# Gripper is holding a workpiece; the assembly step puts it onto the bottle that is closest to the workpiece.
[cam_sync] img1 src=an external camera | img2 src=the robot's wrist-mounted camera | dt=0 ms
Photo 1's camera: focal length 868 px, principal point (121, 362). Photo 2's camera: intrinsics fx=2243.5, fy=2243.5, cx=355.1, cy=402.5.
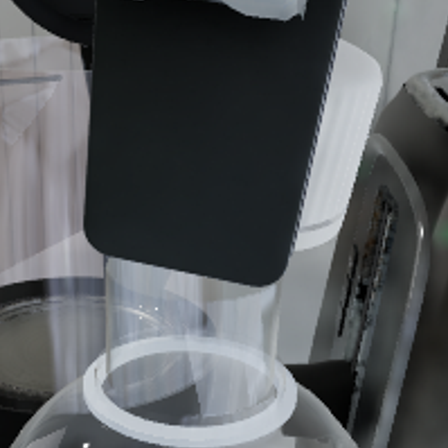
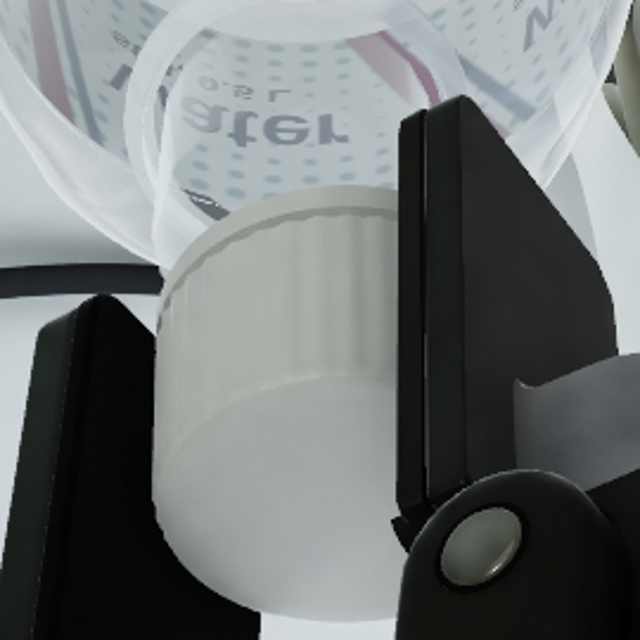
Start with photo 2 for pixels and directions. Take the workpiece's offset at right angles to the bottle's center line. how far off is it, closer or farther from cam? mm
farther, 2.4 mm

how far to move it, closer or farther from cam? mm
closer, 2.4 mm

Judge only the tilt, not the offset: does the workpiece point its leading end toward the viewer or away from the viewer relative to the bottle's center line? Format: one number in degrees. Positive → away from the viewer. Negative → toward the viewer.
-11

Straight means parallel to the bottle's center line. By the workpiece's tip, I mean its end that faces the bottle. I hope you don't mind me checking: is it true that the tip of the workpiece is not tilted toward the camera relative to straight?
No
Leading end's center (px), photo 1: (229, 196)
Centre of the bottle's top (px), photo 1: (193, 265)
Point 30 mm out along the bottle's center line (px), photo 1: (203, 7)
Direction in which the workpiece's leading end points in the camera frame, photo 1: [-0.13, 0.81, 0.58]
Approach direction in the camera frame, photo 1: [0.00, 0.89, 0.46]
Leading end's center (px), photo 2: (343, 325)
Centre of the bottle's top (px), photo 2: (296, 236)
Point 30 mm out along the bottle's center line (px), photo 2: (296, 477)
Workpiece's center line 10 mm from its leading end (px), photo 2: (346, 424)
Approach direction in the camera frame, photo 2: [-0.02, -0.59, 0.81]
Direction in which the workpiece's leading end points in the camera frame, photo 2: [-0.03, -0.73, 0.69]
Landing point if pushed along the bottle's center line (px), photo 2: (341, 262)
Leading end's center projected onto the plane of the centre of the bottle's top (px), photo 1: (225, 264)
